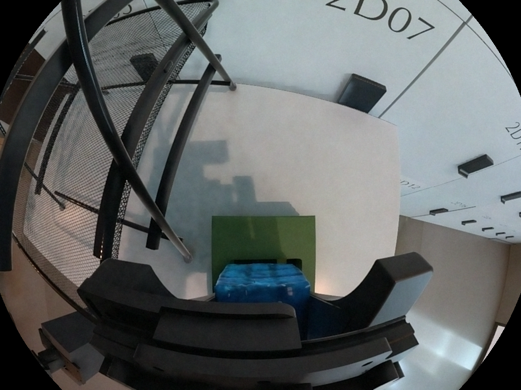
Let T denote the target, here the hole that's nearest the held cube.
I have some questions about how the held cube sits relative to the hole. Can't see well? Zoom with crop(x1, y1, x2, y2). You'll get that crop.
crop(170, 220, 310, 360)
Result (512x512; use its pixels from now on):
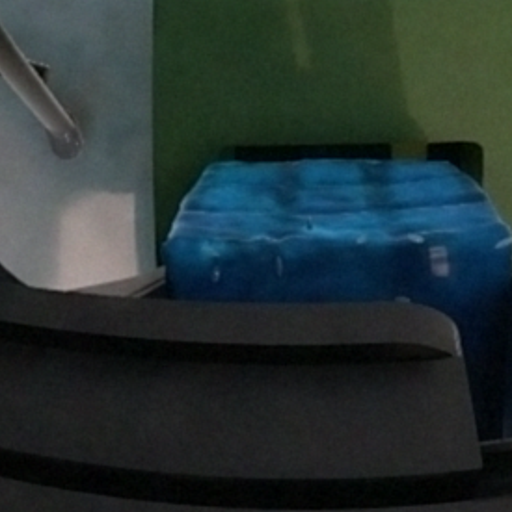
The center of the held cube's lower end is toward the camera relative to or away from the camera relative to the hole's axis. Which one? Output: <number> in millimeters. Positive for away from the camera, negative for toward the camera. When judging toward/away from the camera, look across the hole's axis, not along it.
0
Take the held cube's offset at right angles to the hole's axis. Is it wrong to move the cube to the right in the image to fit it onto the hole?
No
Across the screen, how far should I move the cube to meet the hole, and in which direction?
5 mm to the right
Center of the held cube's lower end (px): (332, 268)
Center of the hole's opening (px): (351, 262)
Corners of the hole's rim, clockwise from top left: (219, 142), (483, 139), (476, 362), (225, 367)
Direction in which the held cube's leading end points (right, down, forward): [-0.02, 0.15, 0.99]
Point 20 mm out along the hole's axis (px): (355, 289)
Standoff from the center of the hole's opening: 3 mm
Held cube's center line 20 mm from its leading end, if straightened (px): (333, 296)
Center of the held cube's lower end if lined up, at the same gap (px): (352, 266)
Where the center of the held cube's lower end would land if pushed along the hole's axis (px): (332, 264)
